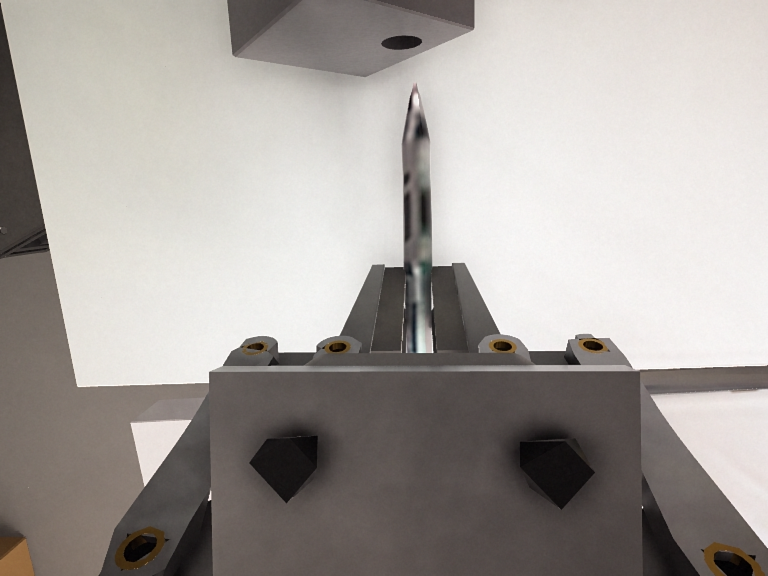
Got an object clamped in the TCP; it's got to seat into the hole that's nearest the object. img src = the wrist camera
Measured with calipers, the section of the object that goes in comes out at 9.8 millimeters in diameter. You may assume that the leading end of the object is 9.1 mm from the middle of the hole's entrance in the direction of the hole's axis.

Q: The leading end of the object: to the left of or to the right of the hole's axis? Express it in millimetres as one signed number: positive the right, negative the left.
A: 4

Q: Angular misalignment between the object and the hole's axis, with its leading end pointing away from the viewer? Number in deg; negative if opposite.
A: 0

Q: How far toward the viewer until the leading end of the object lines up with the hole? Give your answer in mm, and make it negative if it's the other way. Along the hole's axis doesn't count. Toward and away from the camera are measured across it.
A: 10

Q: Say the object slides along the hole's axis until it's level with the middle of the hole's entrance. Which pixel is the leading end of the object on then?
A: (414, 53)

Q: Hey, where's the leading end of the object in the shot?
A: (415, 83)

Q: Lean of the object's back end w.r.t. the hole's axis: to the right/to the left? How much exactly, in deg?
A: 1° left

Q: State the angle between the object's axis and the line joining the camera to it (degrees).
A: 76

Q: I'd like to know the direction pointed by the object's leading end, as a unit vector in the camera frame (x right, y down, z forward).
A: [-0.03, -0.98, -0.19]

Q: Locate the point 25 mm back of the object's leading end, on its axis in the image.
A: (416, 161)

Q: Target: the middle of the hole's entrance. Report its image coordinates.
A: (401, 42)
